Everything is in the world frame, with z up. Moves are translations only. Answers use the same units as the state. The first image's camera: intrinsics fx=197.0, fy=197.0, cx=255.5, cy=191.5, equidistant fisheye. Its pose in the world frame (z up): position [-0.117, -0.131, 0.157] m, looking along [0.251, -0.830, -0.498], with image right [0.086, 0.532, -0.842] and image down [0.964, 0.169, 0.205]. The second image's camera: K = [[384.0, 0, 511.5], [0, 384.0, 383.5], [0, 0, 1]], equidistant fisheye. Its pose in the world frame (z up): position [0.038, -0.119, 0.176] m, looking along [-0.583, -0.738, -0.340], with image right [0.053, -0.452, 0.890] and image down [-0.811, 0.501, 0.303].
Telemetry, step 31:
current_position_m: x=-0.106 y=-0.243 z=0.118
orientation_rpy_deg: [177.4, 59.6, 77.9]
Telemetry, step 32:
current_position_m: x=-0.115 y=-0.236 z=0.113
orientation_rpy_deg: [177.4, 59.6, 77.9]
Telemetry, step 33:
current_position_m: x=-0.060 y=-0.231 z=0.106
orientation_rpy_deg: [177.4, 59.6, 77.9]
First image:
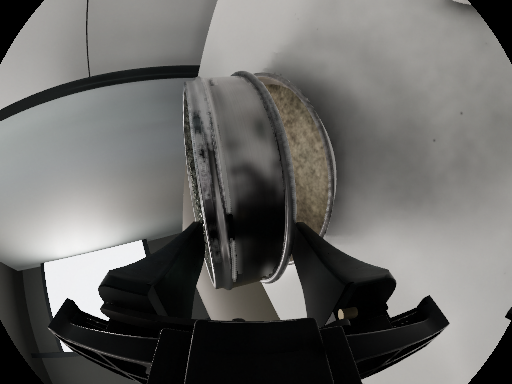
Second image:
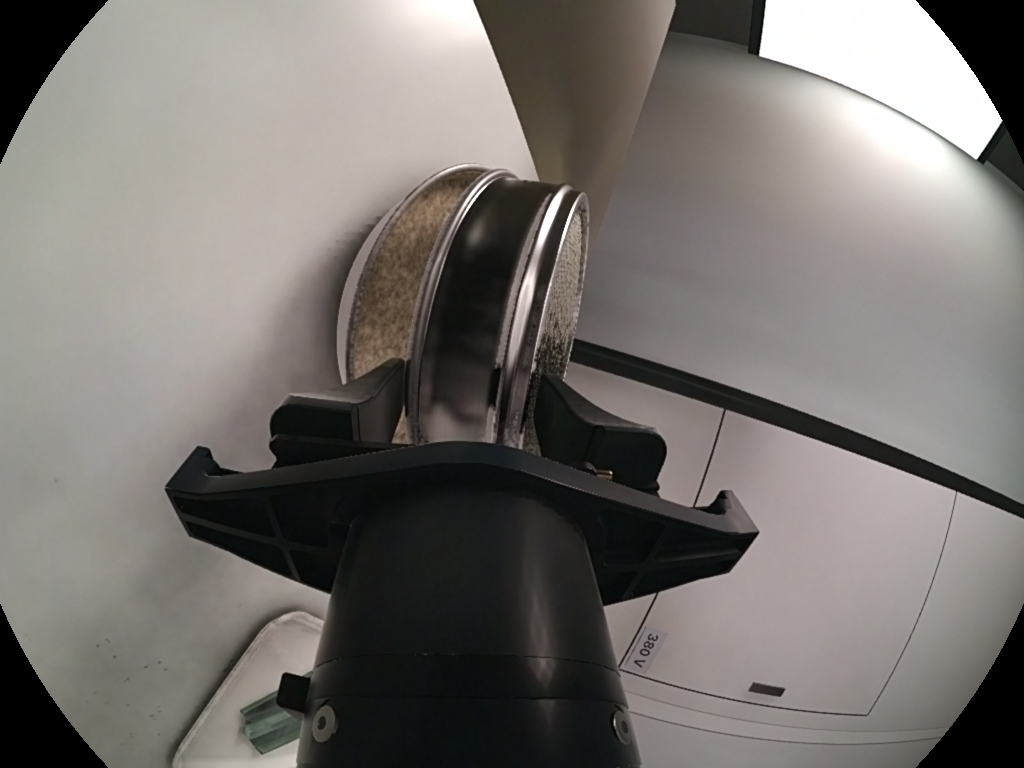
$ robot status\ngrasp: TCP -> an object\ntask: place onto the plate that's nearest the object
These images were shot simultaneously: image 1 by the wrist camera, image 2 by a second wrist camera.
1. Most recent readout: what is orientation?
[177.4, 59.6, 77.9]

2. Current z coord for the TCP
0.106 m

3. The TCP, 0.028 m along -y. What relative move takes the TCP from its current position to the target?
x=0.000 y=-0.028 z=0.000

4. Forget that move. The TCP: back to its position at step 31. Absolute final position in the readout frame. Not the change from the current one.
x=-0.106 y=-0.243 z=0.118
